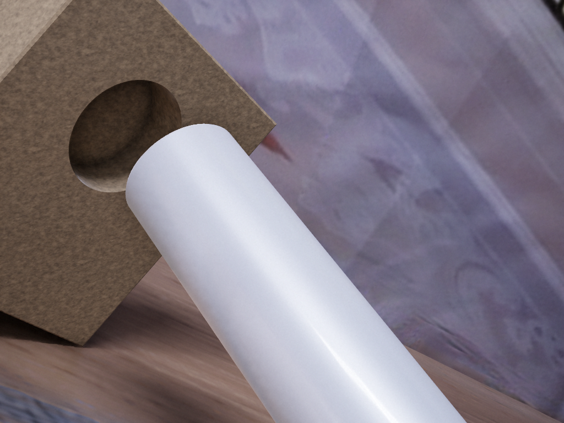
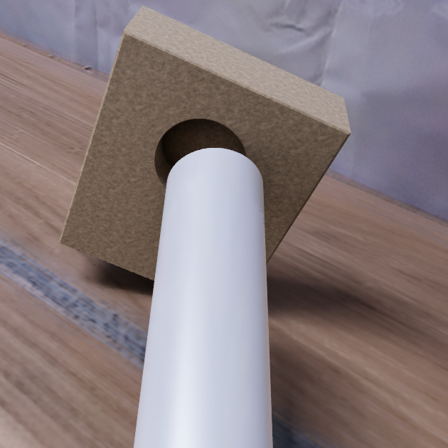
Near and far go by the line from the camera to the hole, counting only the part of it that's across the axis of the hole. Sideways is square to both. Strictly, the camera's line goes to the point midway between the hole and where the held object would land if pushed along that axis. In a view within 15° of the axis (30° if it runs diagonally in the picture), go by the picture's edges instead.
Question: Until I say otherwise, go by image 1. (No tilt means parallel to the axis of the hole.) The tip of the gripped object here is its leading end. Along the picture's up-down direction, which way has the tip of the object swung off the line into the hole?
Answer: Upward
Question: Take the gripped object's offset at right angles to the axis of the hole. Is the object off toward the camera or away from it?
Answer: away
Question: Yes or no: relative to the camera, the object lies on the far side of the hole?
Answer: Yes
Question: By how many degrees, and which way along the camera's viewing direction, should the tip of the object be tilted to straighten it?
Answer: 9° away from the camera
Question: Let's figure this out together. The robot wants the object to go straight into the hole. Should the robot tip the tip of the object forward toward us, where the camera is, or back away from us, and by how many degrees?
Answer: Back away from us, 9 degrees.
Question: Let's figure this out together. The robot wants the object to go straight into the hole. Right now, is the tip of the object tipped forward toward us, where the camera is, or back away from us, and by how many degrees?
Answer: Forward toward us, 9 degrees.
